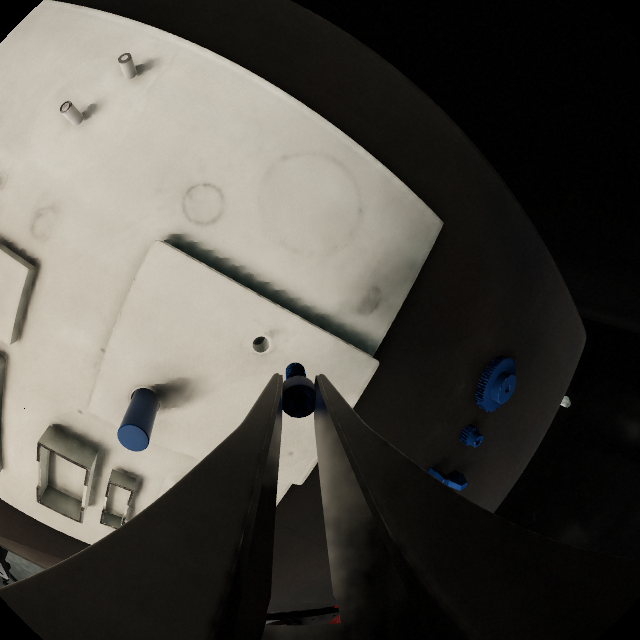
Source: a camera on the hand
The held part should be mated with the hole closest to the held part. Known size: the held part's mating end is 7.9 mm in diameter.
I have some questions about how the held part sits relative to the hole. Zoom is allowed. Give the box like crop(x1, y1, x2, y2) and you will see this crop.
crop(220, 300, 330, 410)
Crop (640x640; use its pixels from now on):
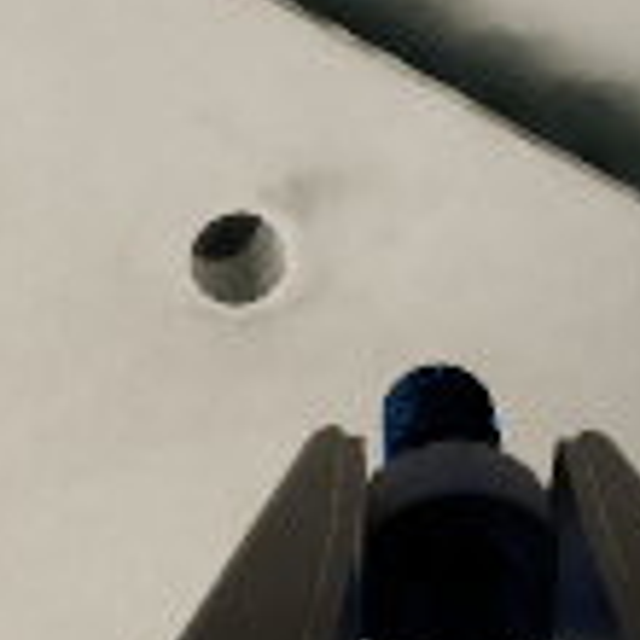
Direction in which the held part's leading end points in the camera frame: [-0.13, -0.19, 0.97]
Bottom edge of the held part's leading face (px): (439, 465)
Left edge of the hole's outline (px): (191, 264)
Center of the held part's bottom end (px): (437, 412)
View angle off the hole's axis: 20°

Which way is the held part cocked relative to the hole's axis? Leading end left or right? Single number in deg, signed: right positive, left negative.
13

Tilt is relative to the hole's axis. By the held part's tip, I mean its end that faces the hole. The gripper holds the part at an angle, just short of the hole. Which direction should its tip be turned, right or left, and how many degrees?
Left, 13 degrees
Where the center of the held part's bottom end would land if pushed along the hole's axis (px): (314, 241)

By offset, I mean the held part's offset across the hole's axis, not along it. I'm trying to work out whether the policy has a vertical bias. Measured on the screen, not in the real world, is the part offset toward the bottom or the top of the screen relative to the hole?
Top

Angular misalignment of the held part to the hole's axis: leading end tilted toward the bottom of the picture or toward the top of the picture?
Down

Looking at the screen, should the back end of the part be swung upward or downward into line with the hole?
downward
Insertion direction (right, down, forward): [-0.35, -0.22, 0.91]
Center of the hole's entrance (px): (239, 259)
